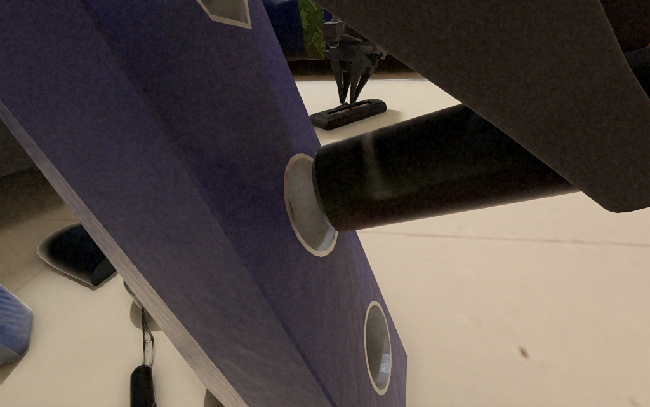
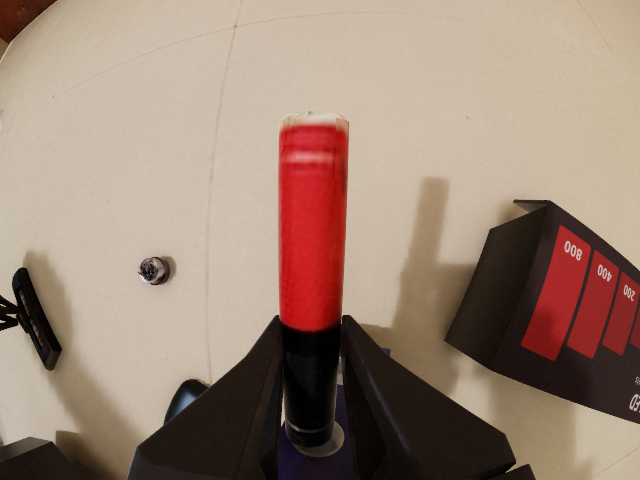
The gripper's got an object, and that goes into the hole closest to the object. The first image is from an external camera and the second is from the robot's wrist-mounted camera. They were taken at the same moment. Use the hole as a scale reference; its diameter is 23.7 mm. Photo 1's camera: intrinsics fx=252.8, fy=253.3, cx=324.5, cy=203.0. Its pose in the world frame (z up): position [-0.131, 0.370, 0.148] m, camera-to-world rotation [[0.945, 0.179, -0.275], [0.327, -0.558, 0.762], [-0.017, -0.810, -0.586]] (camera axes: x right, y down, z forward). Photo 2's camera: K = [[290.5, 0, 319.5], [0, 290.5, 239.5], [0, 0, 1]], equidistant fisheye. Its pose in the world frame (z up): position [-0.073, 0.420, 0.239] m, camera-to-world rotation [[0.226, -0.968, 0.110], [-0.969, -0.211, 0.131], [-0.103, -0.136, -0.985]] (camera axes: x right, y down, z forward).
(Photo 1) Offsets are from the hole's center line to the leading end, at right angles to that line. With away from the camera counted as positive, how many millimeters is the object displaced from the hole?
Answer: 3.1 mm
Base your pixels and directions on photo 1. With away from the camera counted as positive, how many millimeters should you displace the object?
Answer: -3.1 mm
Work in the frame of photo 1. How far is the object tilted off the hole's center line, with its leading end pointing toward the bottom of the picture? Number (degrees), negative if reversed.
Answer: -2
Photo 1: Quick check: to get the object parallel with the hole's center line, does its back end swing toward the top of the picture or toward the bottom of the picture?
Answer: up
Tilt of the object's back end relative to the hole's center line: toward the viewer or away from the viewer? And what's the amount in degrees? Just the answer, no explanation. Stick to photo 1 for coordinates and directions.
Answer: away, 6°
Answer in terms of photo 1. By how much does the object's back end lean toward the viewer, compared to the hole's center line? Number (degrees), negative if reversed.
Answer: -6
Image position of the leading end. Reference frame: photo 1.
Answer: x=327, y=190
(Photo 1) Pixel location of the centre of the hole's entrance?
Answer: x=315, y=203
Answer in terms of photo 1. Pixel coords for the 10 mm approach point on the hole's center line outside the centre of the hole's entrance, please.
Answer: x=351, y=194
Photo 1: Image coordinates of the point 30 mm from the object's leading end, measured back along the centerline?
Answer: x=454, y=160
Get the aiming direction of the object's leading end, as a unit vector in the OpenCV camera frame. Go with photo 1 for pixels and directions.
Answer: [-0.92, 0.20, 0.34]
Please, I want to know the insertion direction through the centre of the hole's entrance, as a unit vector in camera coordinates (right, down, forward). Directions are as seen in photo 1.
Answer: [-0.88, 0.22, 0.43]
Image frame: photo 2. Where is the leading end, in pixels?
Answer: x=309, y=431
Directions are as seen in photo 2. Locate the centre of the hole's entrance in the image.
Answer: x=317, y=435
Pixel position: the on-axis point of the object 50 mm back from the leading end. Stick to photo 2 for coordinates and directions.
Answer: x=309, y=349
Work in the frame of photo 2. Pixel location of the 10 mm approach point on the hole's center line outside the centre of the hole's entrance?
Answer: x=318, y=423
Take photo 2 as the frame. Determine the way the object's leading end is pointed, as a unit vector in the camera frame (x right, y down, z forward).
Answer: [-0.02, 0.98, 0.22]
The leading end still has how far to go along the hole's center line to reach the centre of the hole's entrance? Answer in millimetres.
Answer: 2.8 mm
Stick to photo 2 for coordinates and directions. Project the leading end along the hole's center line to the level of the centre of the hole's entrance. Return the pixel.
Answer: x=309, y=434
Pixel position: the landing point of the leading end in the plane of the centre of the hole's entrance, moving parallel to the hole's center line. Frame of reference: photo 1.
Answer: x=318, y=193
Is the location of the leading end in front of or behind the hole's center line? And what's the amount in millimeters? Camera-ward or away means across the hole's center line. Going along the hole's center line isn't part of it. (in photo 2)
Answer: in front, 0.4 mm
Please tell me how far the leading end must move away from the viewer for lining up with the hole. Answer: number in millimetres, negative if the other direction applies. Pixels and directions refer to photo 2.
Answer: 0.4
